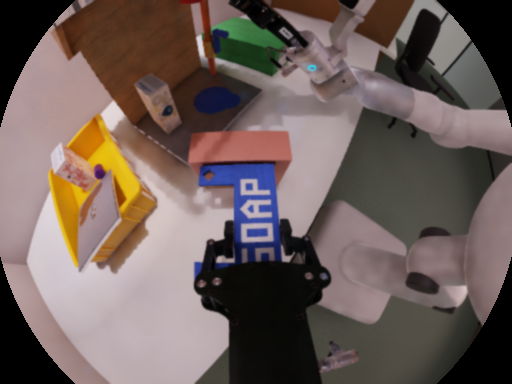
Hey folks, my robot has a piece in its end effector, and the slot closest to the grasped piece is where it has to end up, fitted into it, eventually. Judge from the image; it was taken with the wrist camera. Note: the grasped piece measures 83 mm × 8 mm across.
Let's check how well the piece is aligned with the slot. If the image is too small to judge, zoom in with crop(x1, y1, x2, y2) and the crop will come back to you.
crop(130, 130, 290, 290)
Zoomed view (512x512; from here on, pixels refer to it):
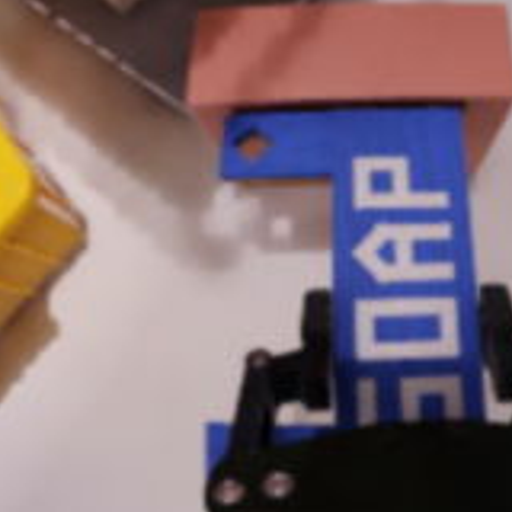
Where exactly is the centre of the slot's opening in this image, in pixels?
[349, 108]
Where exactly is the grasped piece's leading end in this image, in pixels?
[341, 115]
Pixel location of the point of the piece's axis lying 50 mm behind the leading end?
[341, 251]
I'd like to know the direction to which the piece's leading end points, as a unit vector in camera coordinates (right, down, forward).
[-0.04, -0.92, 0.39]
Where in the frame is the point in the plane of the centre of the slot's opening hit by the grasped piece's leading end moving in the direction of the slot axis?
[341, 107]
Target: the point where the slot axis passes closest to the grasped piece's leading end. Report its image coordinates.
[349, 115]
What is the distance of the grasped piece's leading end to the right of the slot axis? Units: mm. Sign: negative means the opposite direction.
-2.7
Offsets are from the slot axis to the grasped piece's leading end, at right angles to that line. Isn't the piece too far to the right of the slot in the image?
No
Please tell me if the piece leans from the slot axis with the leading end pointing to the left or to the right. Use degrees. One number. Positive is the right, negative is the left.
1
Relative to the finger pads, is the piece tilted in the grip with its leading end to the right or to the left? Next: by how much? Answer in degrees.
0°
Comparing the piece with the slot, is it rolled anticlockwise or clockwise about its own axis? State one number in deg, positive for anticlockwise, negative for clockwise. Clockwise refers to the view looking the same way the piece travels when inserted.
1
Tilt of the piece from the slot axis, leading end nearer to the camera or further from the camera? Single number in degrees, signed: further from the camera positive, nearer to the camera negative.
7
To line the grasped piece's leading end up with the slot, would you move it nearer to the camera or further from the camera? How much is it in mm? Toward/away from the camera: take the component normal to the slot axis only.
Can't tell exactly from this view: probably between 7.0 mm nearer and 4.0 mm further. A closer look or another angle would help.
